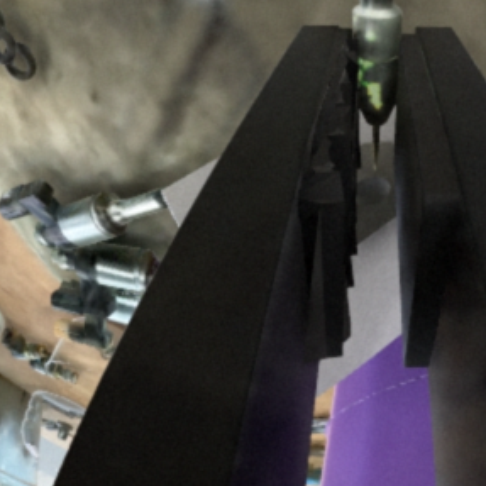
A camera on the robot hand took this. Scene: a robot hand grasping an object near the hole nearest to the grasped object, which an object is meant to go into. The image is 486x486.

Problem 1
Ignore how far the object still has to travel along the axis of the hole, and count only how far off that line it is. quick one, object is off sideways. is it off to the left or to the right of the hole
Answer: to the right
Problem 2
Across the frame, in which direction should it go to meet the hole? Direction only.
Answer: left
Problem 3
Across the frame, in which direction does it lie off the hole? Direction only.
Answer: right
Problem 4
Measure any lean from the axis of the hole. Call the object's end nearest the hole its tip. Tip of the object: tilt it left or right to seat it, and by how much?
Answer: Right by 12.4°
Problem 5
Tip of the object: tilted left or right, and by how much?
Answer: Left by 12.4°
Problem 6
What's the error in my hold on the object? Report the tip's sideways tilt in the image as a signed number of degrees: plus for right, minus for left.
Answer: -12.4°
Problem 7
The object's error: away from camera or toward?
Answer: Away from the camera.
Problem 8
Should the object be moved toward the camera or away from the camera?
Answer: toward the camera
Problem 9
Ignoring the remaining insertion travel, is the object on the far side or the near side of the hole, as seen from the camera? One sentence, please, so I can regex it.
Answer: It is on the far side.
